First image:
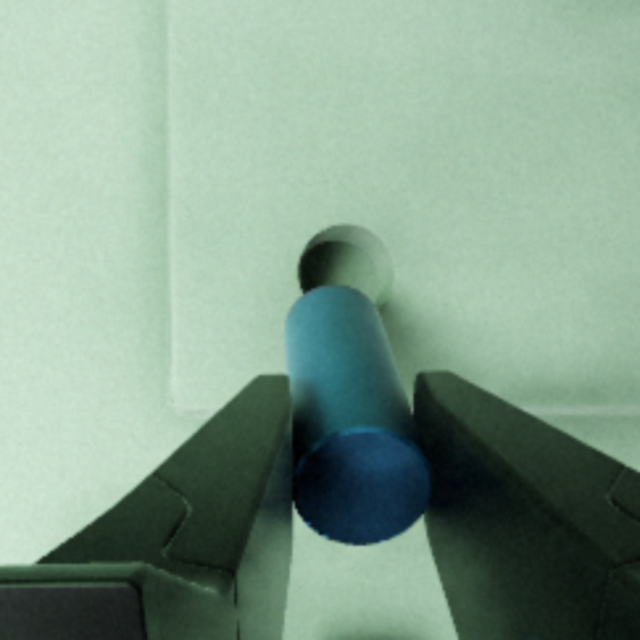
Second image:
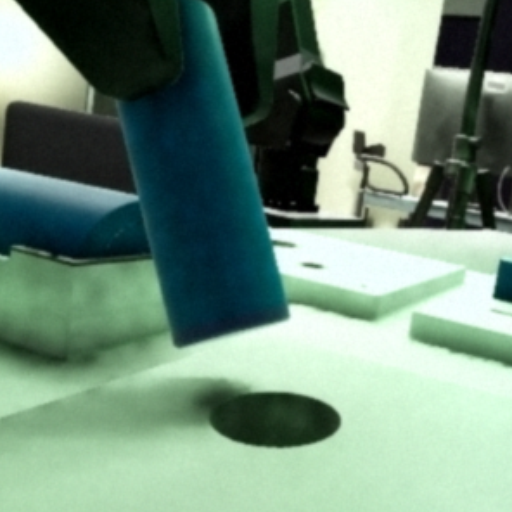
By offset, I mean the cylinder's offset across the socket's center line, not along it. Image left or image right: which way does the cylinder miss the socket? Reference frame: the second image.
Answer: Image left

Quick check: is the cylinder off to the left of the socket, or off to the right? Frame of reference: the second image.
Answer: It's off to the left.

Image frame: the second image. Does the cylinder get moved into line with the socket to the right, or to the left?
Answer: right

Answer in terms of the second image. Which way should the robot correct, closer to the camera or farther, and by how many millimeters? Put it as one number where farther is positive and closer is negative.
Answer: -9.2 mm

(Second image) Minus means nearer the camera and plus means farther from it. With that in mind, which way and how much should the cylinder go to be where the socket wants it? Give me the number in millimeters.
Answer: -9.2 mm

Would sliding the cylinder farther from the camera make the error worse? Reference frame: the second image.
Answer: Yes

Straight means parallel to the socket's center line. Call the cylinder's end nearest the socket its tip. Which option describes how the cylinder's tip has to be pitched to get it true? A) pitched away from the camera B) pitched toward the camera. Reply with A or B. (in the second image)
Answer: A

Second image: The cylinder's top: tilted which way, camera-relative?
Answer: Away from the camera.

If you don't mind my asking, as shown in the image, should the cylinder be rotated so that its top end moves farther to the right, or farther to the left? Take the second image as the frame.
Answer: Its top end should move 20° farther to the right.

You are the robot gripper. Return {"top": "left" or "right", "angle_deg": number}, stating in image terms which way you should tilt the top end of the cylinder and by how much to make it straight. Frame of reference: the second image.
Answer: {"top": "right", "angle_deg": 20}

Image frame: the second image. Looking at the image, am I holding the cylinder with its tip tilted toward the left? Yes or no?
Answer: No
